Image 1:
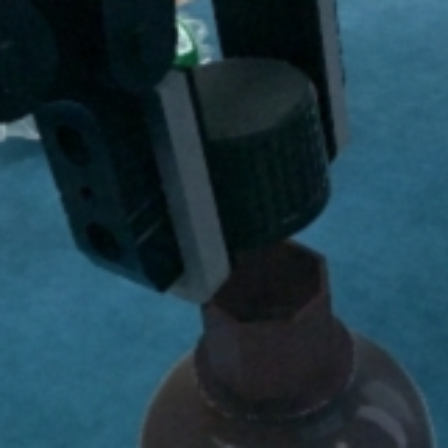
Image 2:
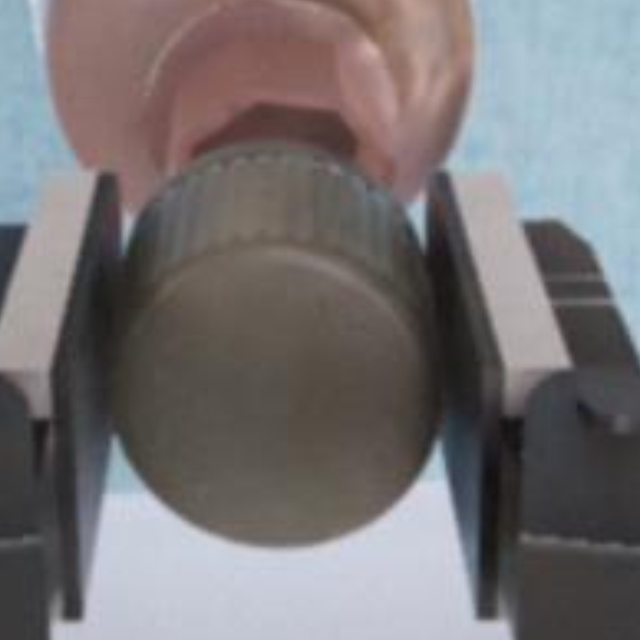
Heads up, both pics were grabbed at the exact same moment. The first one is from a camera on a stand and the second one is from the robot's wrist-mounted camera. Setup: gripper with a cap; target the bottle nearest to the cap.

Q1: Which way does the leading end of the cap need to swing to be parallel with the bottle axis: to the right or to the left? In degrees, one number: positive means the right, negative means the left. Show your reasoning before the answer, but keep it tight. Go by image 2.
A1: Leading end at (275, 287)
10 mm back along its center line: (275, 343)
If it were straight, that would be at (283, 346)
The difference has a component of 7.6 px to the left
At about 11.09 px/mm, that's 7.6 / 11.09 = 0.7 mm
Its rear end leans asin(0.7 / 10) = 4° that way, so its leading end points to the right
Answer: -4

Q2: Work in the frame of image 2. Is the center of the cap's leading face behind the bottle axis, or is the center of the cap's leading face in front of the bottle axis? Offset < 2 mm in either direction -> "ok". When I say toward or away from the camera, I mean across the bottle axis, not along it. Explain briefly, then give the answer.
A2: Image 2: leading end at (275, 287), bottle at (281, 194)
Image 1: leading end at (243, 193), bottle at (264, 278)
Let g be the gap along the axis, d the offset away from image 2's camera, and s the offset to the right in image 2
s ≈ -2.1 mm
In image 2 it looks 8.6 mm out along the axis: 0.47 g + 0.88 d + 0.01 s = 8.6
In image 1 it looks 14.3 mm out along the axis: 0.77 g - 0.34 d + 0.54 s = 14.3
Solving: g = 19.7 mm, d = -0.7 mm
Answer: ok
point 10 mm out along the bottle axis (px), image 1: (258, 233)
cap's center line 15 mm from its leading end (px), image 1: (227, 119)
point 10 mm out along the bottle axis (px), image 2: (289, 240)
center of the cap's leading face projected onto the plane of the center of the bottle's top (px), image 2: (261, 190)
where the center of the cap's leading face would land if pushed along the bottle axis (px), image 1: (255, 285)

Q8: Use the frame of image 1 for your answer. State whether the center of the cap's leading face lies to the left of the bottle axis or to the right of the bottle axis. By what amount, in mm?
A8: left, 1.8 mm

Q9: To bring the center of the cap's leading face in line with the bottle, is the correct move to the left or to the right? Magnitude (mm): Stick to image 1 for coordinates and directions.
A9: right, 1.8 mm
